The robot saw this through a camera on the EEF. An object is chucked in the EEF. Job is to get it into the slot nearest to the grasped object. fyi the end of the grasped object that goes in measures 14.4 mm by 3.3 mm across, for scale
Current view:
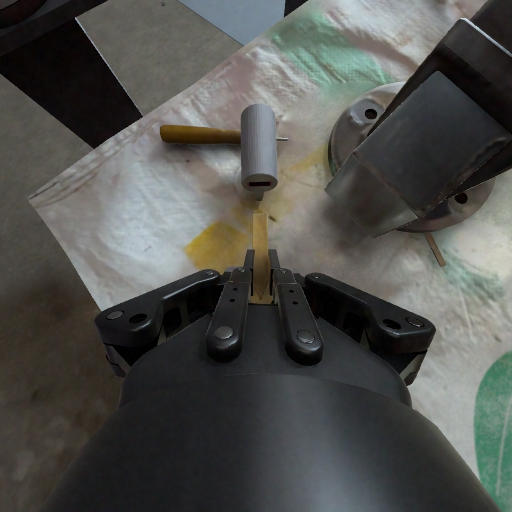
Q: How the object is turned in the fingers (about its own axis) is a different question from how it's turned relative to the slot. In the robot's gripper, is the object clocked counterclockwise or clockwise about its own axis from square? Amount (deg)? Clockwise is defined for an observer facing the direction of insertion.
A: Hard to tell from this view: probably between 4 degrees counterclockwise and 32 degrees counterclockwise. A closer look or another angle would help.

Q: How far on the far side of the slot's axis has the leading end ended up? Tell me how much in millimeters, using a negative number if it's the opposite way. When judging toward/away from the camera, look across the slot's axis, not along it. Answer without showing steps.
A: 9.4

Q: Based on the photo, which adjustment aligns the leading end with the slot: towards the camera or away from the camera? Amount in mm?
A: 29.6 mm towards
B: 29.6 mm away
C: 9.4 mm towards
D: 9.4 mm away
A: C

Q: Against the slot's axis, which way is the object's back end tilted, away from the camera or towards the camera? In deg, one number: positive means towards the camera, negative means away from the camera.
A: 1

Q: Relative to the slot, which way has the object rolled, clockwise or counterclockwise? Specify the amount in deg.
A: Unclear from this view: probably between 3 degrees counterclockwise and 31 degrees counterclockwise. I'd look again from closer, or from another side.

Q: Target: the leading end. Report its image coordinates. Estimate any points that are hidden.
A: (259, 213)

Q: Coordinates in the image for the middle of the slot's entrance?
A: (259, 184)

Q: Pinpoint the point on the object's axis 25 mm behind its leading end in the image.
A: (260, 241)

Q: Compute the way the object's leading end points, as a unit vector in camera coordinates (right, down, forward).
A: [-0.01, -0.99, 0.15]

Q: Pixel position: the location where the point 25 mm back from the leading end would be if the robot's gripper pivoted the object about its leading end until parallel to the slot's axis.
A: (260, 241)

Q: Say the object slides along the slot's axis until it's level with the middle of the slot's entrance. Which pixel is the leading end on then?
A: (259, 189)
